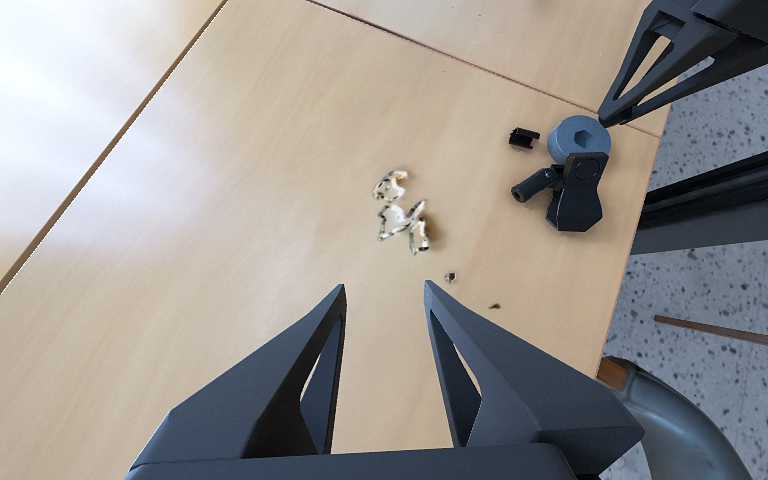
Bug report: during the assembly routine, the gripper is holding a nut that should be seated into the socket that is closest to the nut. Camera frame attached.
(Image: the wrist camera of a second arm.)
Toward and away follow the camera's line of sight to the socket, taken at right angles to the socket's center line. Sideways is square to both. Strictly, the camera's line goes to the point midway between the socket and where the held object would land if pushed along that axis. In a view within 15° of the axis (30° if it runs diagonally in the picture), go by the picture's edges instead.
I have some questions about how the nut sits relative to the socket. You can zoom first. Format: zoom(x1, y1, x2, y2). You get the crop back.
zoom(530, 70, 630, 170)
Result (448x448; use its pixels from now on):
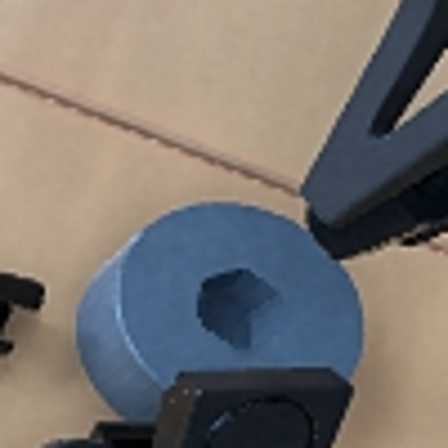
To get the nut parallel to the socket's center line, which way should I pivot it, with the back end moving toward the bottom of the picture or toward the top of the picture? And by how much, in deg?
up, 14°
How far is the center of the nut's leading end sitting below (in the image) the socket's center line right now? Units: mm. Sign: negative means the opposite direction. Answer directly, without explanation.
-3.7
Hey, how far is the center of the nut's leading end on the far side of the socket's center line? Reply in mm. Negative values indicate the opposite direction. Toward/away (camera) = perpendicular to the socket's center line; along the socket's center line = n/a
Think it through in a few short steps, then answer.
Leading end at [338, 217], socket at [241, 308]
Gap along the axis ≈ 30.9 mm
Pushed straight in, it lands at [222, 304]
Its miss has a component of 10.4 px to the near side
Scale that way ≈ 3.47 px/mm
Offset = 10.4 / 3.47 = 3.0 mm
Final answer: -3.0
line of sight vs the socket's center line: 50°
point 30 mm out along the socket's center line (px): [356, 225]
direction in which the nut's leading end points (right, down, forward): [-0.18, 0.03, 0.98]
